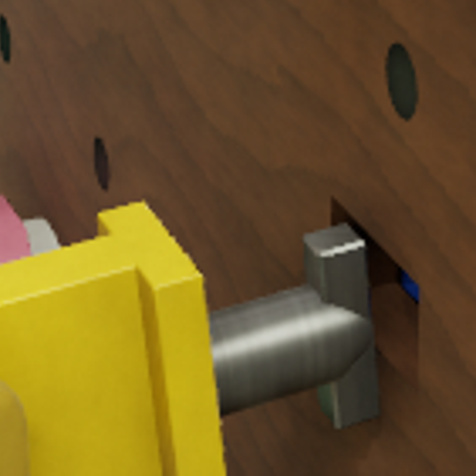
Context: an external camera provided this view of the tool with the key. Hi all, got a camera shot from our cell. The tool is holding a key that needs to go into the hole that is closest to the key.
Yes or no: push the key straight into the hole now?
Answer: No. Swing the key's rear end 5° toward the top of the picture and 3° nearer to the camera, pivoting on its leading end. Shift the key 2.1 mm toward the top of the picture and 0.5 mm nearer to the camera. Then push it straight in.

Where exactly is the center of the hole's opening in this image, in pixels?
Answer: [373, 290]

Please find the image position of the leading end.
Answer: [365, 319]

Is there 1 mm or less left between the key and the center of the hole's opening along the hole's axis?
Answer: yes

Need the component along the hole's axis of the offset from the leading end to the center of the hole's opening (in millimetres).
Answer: 1.0 mm

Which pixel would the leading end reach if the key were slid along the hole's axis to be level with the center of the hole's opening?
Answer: [376, 317]

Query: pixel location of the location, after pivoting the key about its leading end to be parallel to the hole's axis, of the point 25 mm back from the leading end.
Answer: [60, 381]
